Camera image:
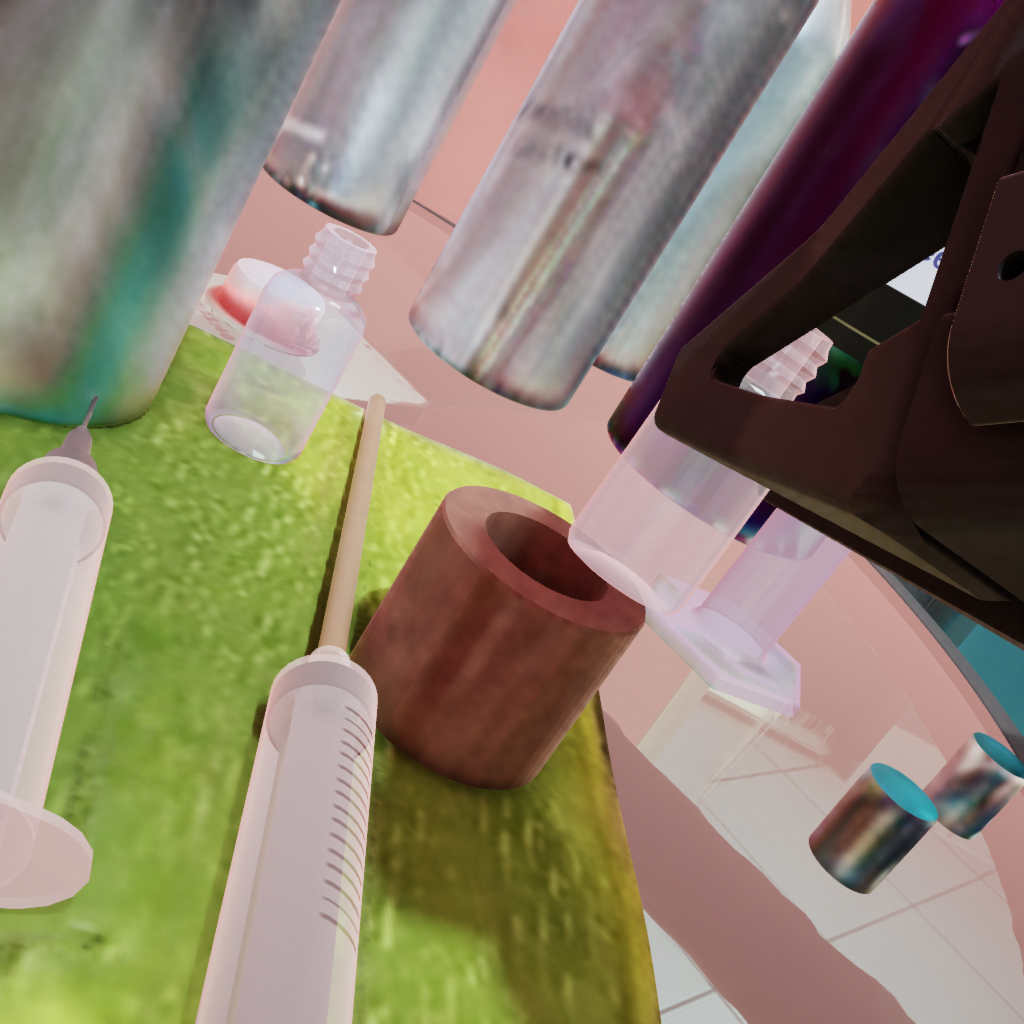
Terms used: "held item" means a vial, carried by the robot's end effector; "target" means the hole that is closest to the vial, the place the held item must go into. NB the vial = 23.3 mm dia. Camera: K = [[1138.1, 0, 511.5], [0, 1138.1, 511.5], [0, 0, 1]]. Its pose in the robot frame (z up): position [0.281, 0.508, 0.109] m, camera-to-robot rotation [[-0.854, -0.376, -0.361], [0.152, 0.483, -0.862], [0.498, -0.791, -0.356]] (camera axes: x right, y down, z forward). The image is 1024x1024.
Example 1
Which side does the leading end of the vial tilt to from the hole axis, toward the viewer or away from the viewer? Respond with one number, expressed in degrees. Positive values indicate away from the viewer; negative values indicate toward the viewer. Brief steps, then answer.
If it were straight, the vial would be seen about 69° from end-on
It's seen about 80° from end-on
Its top leans 80 - 69 = 11° away from the viewer, so its leading end points toward the viewer
So: -11
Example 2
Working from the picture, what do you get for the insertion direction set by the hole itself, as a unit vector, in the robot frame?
[0.00, 0.00, -1.00]
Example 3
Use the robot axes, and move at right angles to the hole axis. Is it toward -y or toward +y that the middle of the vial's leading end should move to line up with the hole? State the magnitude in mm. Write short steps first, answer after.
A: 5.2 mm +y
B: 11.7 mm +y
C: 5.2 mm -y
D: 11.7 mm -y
Move to the right ≈ -12.2 mm, along [-0.89, 0.46, 0.00]
Move away from the viewer ≈ -0.5 mm, along [-0.46, -0.89, 0.00]
y: -12.2 × 0.46 + -0.5 × -0.89 = -5.2 mm
So: C
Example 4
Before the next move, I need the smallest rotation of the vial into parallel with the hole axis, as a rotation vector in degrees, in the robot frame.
[-9, 6, 0]
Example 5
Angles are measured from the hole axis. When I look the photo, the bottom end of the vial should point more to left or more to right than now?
right
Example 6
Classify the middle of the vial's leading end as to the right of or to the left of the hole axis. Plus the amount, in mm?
right, 12.2 mm
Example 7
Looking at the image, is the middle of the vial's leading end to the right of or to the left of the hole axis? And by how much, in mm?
right, 12.2 mm
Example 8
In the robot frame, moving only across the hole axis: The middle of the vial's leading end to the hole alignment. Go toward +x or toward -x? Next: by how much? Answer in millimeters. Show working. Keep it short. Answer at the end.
Move to the right ≈ -12.2 mm, along [-0.89, 0.46, 0.00]
Move away from the viewer ≈ -0.5 mm, along [-0.46, -0.89, 0.00]
x: -12.2 × -0.89 + -0.5 × -0.46 = 11.1 mm
So: +x, 11.1 mm
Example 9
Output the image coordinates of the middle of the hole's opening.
[547, 555]
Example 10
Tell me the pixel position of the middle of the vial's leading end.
[618, 578]
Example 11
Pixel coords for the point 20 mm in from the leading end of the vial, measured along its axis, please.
[687, 483]
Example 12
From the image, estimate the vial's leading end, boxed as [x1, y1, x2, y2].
[563, 539, 672, 619]
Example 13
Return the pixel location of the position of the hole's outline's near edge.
[529, 577]
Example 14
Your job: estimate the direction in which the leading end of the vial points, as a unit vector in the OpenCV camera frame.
[-0.56, 0.81, 0.18]
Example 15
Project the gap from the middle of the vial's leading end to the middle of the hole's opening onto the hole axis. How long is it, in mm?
3.5 mm
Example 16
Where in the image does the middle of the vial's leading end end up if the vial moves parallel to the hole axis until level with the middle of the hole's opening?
[607, 594]
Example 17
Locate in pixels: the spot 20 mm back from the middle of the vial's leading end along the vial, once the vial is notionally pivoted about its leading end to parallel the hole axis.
[682, 484]
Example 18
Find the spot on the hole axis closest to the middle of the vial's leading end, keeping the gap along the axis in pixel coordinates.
[557, 539]
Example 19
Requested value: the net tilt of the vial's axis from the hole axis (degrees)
11°
